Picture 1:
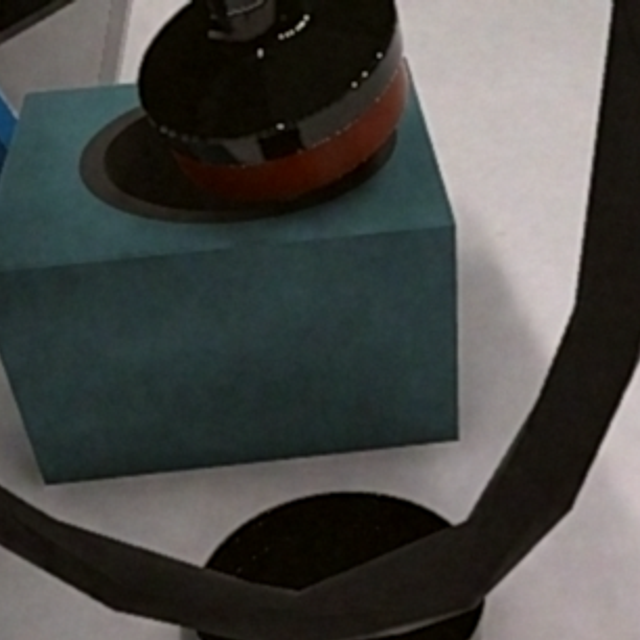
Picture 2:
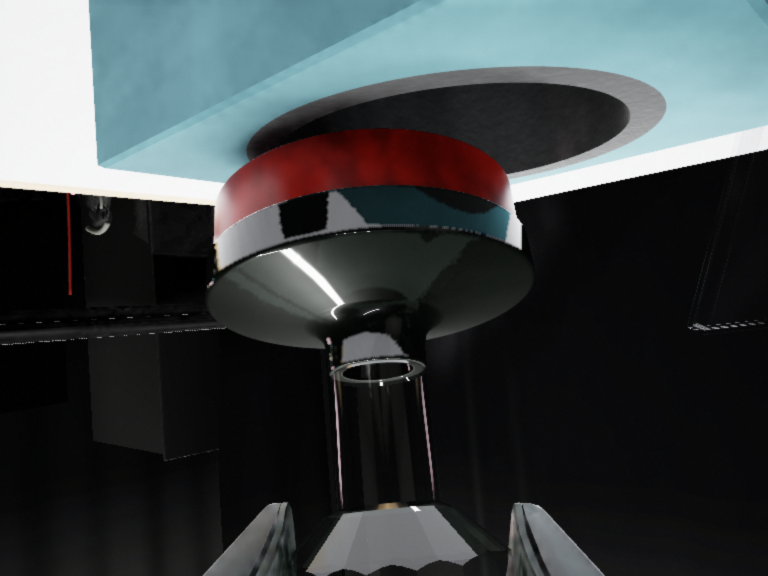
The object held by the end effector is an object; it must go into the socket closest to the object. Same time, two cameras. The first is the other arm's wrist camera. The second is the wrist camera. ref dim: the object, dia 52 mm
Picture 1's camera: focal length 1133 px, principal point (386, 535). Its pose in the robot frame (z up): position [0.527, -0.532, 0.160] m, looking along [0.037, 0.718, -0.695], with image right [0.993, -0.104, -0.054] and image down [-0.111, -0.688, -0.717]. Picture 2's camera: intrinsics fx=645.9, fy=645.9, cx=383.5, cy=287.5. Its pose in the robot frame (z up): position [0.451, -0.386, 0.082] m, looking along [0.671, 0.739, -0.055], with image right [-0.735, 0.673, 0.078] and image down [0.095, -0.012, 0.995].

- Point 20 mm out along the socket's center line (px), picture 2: (459, 263)
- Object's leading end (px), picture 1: (289, 111)
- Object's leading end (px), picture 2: (364, 214)
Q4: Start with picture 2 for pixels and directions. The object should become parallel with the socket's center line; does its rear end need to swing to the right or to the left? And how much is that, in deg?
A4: 2° left
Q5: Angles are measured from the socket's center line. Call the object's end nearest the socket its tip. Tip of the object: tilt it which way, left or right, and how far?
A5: 2° to the right
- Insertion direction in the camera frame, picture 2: [-0.08, -1.00, 0.06]
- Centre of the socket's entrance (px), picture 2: (449, 147)
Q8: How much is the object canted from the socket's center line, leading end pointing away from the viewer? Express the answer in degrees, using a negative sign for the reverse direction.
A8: 18
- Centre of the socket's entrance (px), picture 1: (238, 144)
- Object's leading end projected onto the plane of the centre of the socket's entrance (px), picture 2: (360, 155)
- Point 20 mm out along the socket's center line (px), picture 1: (224, 49)
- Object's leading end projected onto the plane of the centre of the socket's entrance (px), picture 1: (295, 160)
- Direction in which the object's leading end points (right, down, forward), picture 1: [0.25, 0.50, 0.83]
